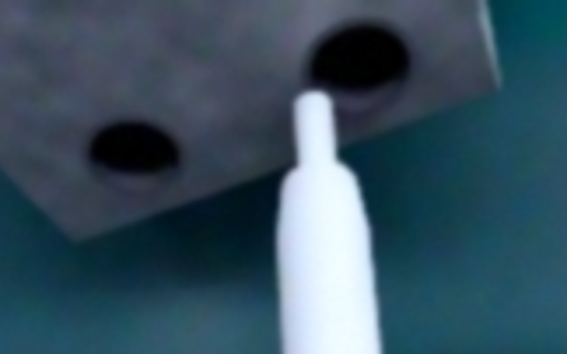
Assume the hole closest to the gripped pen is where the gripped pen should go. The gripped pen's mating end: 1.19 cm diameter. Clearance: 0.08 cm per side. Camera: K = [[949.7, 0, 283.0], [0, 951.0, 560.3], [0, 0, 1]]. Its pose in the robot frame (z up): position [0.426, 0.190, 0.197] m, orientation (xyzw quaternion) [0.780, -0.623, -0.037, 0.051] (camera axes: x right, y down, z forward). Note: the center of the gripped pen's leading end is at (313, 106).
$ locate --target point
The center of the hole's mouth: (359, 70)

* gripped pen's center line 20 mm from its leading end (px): (321, 225)
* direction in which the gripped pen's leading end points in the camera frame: [-0.04, -0.94, 0.35]
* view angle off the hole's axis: 41.6 degrees
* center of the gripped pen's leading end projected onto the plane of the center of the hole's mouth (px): (311, 89)
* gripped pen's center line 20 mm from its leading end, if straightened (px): (321, 223)

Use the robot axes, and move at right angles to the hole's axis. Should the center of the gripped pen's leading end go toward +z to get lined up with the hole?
yes

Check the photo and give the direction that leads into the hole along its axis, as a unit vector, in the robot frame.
[0.85, 0.23, -0.48]

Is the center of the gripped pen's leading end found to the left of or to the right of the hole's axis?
left

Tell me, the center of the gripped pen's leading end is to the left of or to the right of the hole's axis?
left

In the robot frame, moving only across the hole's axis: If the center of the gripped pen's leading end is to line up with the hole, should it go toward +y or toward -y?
-y

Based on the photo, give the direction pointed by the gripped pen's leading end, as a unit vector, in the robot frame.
[0.86, 0.24, -0.46]

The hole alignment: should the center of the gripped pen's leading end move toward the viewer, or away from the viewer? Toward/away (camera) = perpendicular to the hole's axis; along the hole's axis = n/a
toward

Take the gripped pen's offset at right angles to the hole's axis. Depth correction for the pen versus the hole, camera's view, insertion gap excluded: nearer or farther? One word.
nearer
